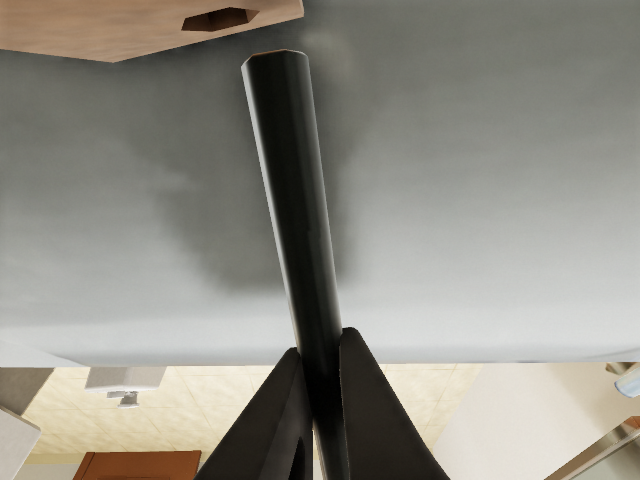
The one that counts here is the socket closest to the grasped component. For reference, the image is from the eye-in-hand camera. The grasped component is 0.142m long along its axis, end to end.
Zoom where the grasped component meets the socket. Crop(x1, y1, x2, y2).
crop(60, 0, 370, 310)
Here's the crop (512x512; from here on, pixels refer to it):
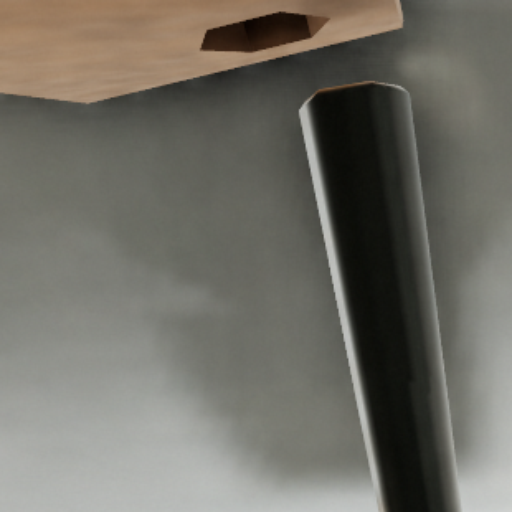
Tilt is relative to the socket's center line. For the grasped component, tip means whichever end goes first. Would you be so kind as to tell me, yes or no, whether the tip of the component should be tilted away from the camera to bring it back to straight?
No
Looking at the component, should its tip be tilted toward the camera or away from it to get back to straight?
toward
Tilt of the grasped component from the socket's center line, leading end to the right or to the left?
Right
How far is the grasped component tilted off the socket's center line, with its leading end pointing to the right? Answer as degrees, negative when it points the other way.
+4
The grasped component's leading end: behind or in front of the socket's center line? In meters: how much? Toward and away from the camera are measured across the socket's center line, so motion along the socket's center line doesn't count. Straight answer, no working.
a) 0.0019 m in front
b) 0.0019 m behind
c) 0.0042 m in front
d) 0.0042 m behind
c
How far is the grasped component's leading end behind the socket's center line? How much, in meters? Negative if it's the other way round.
-0.0042
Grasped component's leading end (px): (352, 93)
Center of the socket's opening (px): (264, 34)
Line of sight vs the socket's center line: 78°
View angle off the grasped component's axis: 80°
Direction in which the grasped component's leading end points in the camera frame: [-0.13, -0.92, -0.37]
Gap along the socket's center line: 0.0057 m
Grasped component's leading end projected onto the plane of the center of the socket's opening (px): (332, 6)
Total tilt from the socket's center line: 6°
